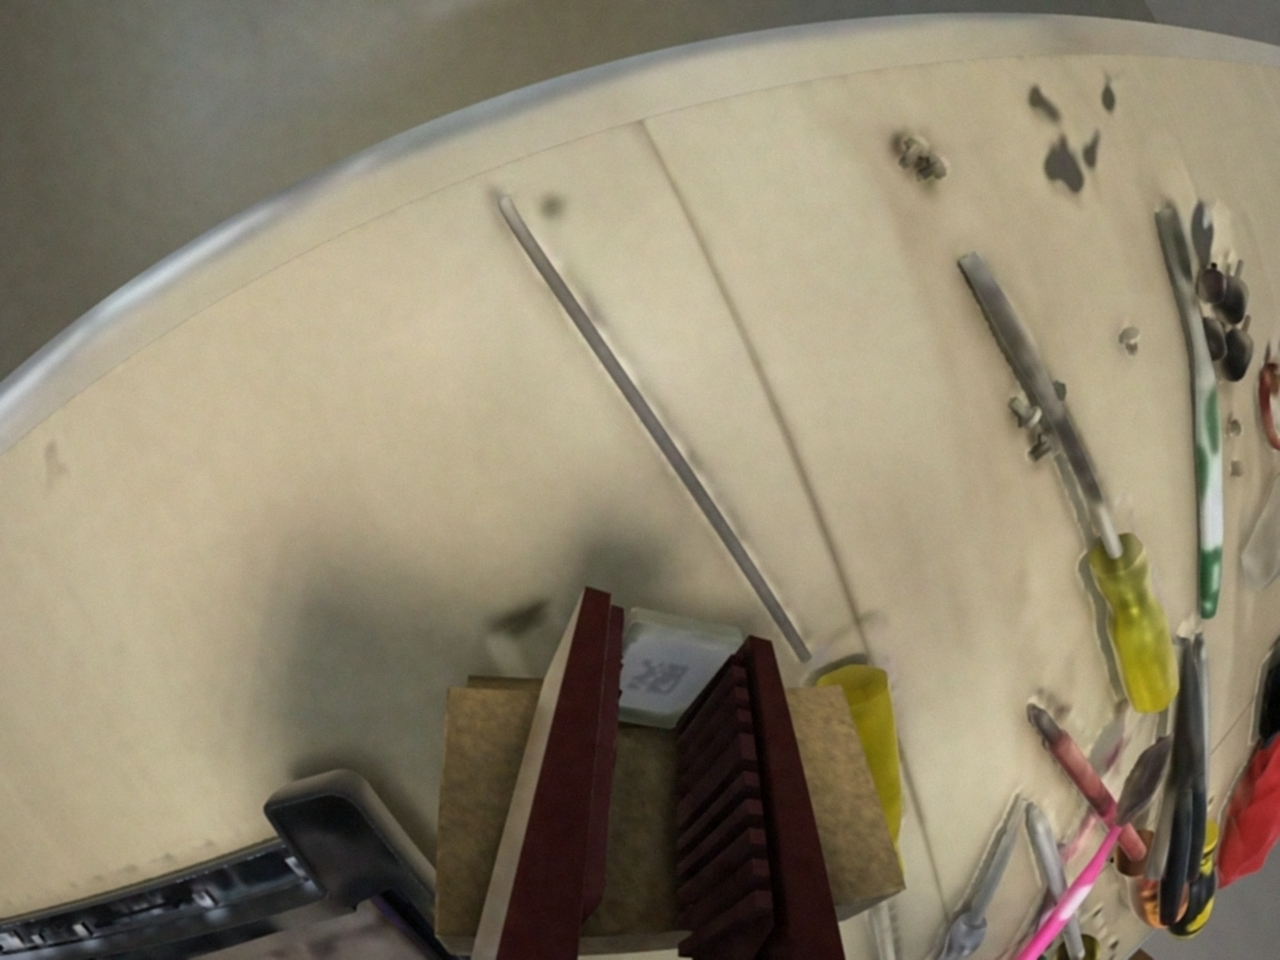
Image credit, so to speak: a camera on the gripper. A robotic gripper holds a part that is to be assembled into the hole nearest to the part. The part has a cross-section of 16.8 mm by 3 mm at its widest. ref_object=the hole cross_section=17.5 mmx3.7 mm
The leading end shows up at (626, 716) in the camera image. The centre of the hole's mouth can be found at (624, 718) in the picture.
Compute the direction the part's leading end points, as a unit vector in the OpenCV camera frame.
[-0.36, 0.75, 0.56]
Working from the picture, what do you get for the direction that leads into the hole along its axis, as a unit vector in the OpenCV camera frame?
[-0.17, 0.76, 0.62]
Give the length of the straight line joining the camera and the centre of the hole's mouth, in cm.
10.8 cm
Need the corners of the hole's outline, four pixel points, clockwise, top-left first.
(572, 709), (673, 709), (676, 727), (573, 728)
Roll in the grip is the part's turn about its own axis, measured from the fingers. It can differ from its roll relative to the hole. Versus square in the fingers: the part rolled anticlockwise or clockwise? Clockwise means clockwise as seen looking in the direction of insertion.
anticlockwise
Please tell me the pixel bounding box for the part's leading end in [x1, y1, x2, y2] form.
[577, 700, 673, 730]
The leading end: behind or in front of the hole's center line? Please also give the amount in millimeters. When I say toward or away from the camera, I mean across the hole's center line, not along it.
in front, 1 mm
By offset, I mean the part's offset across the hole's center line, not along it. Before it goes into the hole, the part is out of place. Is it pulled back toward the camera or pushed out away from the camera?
Pulled back
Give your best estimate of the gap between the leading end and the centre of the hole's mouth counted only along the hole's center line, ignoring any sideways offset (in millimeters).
2 mm
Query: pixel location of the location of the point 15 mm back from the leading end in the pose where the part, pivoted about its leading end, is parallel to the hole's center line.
(641, 667)
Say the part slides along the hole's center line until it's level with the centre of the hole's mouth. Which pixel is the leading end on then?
(624, 722)
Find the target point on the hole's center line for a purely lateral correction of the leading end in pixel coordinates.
(626, 713)
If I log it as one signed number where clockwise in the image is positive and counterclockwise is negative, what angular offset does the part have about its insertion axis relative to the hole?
4°
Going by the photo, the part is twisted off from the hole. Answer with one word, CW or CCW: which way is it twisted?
CW
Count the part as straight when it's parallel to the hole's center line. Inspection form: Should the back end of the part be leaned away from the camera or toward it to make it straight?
The back end should be leaned 5° toward the camera.
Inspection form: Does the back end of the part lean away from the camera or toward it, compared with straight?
The back end leans 5° away from the camera.
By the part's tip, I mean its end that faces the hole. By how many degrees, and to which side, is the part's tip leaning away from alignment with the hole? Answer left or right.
10 degrees, left
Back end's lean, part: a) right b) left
a
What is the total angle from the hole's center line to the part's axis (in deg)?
11°
